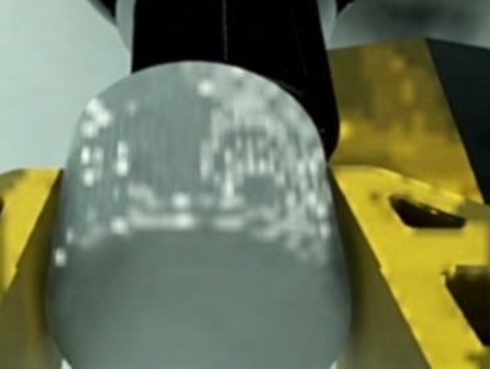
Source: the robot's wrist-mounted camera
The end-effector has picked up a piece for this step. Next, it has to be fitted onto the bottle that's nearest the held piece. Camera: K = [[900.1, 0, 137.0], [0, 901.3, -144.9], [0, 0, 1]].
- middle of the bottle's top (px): x=233, y=134
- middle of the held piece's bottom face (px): x=194, y=165
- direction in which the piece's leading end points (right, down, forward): [0.04, -0.41, 0.91]
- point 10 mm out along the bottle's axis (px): x=238, y=215
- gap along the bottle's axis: 3.7 mm
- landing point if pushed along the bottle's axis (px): x=193, y=137
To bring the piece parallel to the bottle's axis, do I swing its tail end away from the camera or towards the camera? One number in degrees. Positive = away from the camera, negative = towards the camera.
10.4
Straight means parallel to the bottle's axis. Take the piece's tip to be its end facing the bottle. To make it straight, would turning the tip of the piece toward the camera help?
Yes
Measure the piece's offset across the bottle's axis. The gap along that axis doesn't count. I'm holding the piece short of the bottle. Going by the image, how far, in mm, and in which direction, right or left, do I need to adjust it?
4.4 mm, right
